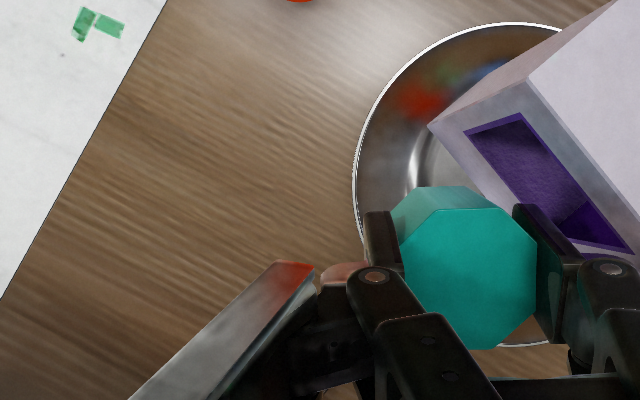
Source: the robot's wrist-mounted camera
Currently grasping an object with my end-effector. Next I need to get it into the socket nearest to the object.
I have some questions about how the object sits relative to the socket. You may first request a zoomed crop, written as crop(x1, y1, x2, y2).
crop(270, 30, 640, 400)
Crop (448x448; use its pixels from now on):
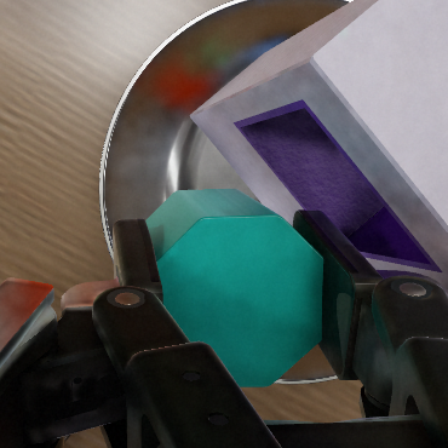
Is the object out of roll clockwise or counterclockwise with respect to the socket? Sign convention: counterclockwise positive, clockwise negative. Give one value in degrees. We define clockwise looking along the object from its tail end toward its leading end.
-3
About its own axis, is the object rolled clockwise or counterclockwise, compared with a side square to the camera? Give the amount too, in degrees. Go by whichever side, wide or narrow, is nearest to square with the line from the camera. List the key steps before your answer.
Across its leading end, its midline runs from x=251, y=195 to x=305, y=248
Square to the camera, that would run from x=250, y=195 to x=308, y=249
So it's rolled about 18° clockwise
=> 18° clockwise
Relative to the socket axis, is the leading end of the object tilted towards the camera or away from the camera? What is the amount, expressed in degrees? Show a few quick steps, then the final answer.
If it were straight, the object would be seen about 77° from end-on
It's seen about 87° from end-on
Its tail end leans 87 - 77 = 10° away from the camera, so its leading end points towards the camera
=> 10° towards
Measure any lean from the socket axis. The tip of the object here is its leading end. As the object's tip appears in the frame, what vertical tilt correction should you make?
Tip tilted down
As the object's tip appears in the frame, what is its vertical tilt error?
Tip tilted up
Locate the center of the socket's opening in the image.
x=323, y=187
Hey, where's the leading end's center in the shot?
x=278, y=222
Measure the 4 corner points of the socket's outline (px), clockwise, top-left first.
x=239, y=127, x=304, y=107, x=432, y=264, x=337, y=247
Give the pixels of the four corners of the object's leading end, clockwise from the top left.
x=233, y=184, x=275, y=209, x=336, y=269, x=281, y=231
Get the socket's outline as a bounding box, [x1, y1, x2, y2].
[239, 107, 432, 264]
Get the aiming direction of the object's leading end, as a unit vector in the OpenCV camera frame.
[0.69, -0.71, -0.13]
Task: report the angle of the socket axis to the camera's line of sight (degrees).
73
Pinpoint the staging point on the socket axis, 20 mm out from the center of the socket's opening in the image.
x=257, y=242
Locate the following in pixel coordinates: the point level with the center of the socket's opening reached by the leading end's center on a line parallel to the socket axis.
x=321, y=185
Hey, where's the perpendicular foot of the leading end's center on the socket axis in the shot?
x=280, y=223
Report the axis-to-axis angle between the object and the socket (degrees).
10
